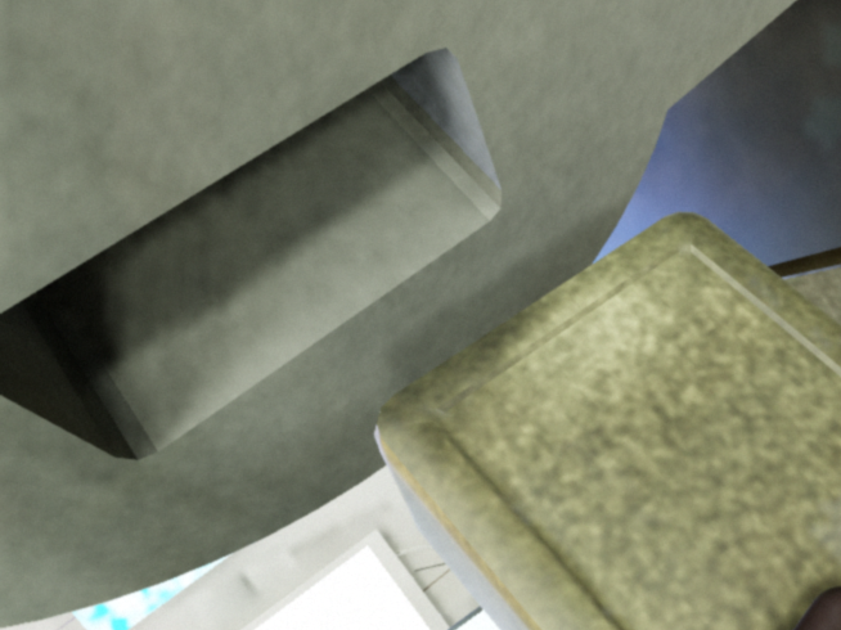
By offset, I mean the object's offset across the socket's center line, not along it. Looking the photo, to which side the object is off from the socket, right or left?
Right
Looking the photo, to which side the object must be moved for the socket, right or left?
Left
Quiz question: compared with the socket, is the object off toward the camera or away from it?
Away from it
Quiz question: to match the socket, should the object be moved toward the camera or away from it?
Toward it
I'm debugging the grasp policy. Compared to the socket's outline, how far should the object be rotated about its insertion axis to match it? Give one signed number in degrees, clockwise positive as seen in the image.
-8.1°
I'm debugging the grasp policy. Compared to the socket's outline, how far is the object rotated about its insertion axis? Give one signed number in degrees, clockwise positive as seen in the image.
8.1°
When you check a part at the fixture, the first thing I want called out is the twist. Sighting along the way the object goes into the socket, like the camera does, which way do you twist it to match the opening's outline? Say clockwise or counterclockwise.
counterclockwise
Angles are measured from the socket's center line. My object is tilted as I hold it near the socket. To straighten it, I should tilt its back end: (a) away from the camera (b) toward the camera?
a
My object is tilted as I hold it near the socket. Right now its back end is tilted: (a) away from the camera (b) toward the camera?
b
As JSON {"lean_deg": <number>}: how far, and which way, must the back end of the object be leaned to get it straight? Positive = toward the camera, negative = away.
{"lean_deg": -3.8}
